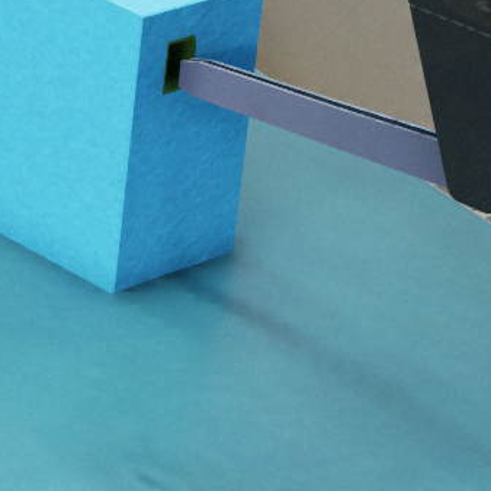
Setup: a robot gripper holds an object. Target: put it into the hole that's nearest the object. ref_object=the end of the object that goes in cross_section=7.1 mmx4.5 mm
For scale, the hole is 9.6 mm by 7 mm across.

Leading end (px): [186, 72]
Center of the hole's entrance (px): [179, 64]

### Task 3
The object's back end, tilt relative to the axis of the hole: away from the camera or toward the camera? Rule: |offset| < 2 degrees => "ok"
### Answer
ok

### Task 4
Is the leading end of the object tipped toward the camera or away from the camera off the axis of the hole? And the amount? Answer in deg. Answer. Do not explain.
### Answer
Away, 1 degree

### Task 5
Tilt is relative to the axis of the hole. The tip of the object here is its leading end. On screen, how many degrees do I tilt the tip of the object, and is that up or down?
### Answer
5°, up

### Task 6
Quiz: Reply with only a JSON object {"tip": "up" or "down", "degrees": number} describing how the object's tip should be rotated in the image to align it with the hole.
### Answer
{"tip": "up", "degrees": 5}

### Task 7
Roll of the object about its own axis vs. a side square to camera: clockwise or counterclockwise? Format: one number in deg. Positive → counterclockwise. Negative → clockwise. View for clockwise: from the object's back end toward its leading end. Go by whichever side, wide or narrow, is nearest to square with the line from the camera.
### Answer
21
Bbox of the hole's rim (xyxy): [164, 37, 195, 91]
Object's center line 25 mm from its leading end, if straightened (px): [281, 117]
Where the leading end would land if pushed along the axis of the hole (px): [177, 67]
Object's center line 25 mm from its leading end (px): [283, 106]
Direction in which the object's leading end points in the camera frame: [-0.74, -0.29, 0.60]

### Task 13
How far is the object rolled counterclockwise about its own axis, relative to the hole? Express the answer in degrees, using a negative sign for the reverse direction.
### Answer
-4
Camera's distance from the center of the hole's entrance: 70.7 cm
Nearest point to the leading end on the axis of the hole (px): [189, 68]
